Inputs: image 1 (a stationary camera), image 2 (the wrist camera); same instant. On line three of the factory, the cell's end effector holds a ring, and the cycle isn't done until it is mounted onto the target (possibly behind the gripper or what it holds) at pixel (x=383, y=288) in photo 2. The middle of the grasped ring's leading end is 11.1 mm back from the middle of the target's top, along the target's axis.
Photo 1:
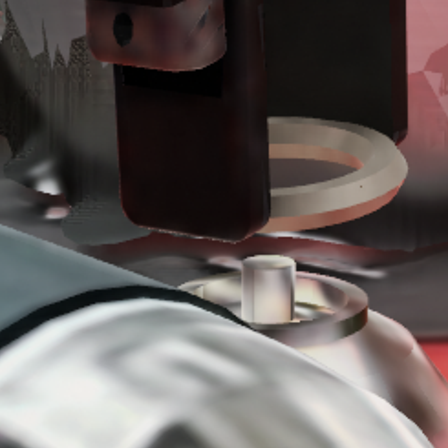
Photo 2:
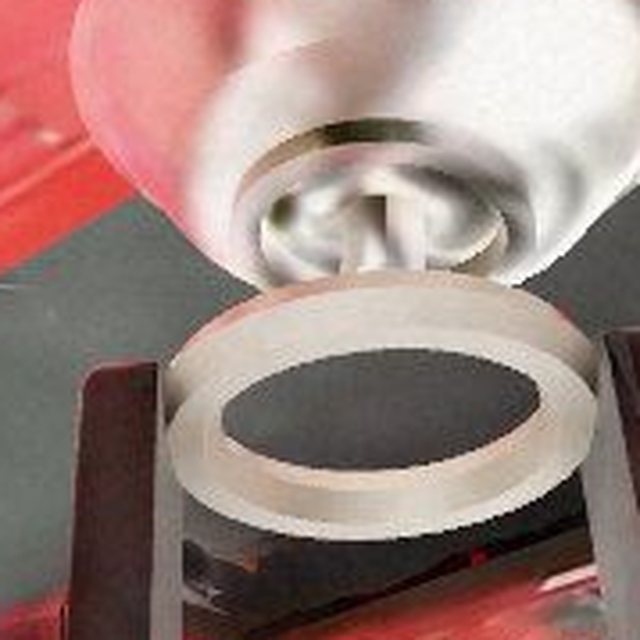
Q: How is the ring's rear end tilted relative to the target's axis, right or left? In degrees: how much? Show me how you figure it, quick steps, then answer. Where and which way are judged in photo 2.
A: Leading end at [378, 389]
10 mm back along its center line: [387, 489]
If it were straight, that would be at [378, 489]
The difference has a component of 8.4 px right
At about 11.59 px/mm, that's 8.4 / 11.59 = 0.7 mm
Its rear end leans asin(0.7 / 10) = 4° that way, so its leading end points left
=> 4° right
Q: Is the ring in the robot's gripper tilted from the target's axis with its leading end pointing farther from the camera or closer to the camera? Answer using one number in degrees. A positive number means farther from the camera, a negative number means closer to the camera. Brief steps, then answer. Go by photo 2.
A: Leading end at [378, 389]
10 mm back along its center line: [387, 489]
If it were straight, that would be at [378, 489]
The difference has a component of 1.0 px farther from the camera
At about 5.54 px/mm, that's 1.0 / 5.54 = 0.2 mm
Its rear end leans asin(0.2 / 10) = 1° that way, so its leading end points closer to the camera
=> -1
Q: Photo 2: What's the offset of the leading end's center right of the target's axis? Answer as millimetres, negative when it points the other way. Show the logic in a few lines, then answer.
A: Leading end at [378, 389], target at [383, 288]
Gap along the axis ≈ 11.1 mm
Pushed straight on, it lands at [379, 289]
Its miss has a component of 4.4 px left
Scale that way ≈ 10.52 px/mm
Offset = 4.4 / 10.52 = 0.4 mm
=> -0.4
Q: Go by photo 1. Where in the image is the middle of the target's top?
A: [268, 262]
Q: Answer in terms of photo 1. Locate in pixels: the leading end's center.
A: [269, 190]
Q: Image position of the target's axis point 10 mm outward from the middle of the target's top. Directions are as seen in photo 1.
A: [268, 198]
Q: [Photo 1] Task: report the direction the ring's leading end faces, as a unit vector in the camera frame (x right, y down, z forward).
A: [0.05, 0.92, 0.38]
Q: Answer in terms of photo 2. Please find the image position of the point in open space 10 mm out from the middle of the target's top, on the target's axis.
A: [383, 378]
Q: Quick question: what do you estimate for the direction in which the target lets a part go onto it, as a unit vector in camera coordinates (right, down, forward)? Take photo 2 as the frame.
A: [0.01, -0.75, 0.66]
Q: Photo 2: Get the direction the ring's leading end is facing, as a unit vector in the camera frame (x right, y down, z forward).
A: [-0.06, -0.76, 0.65]
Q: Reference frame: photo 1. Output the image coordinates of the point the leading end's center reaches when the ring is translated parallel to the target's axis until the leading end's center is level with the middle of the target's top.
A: [269, 262]
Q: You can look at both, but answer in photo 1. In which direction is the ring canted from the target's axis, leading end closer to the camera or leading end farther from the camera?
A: farther
